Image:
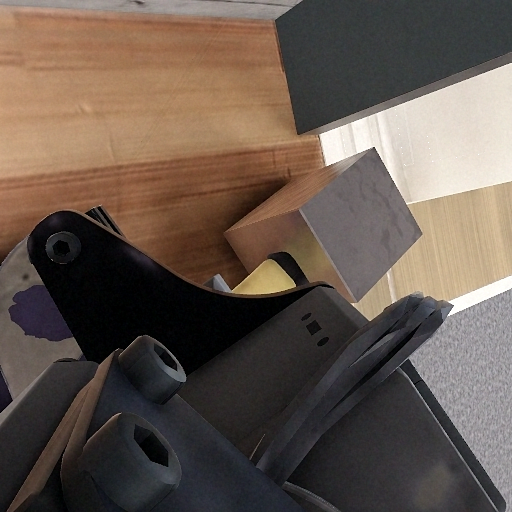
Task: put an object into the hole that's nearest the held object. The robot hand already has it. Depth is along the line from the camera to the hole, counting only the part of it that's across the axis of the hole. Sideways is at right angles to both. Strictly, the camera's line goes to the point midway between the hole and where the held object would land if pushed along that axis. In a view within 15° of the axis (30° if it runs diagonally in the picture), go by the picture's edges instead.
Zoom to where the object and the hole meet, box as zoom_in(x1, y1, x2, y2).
zoom_in(230, 220, 330, 320)
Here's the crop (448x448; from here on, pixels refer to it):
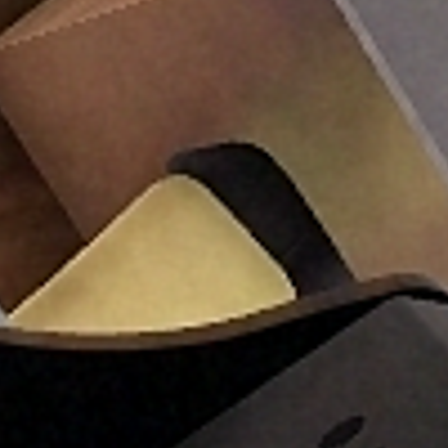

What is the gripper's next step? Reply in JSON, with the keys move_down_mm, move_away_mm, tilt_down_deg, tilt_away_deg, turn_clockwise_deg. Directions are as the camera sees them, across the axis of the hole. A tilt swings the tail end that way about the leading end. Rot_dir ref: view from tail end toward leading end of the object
{"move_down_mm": 1.3, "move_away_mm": 1.1, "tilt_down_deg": 0, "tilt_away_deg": -1, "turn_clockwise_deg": 20}

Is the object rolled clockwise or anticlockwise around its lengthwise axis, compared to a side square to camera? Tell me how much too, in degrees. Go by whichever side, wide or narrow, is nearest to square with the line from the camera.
Anticlockwise, 2°
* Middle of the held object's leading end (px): (226, 247)
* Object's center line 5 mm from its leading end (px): (182, 286)
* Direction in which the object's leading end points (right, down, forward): [0.67, -0.56, 0.48]
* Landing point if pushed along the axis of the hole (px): (259, 218)
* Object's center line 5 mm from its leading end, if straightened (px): (183, 286)
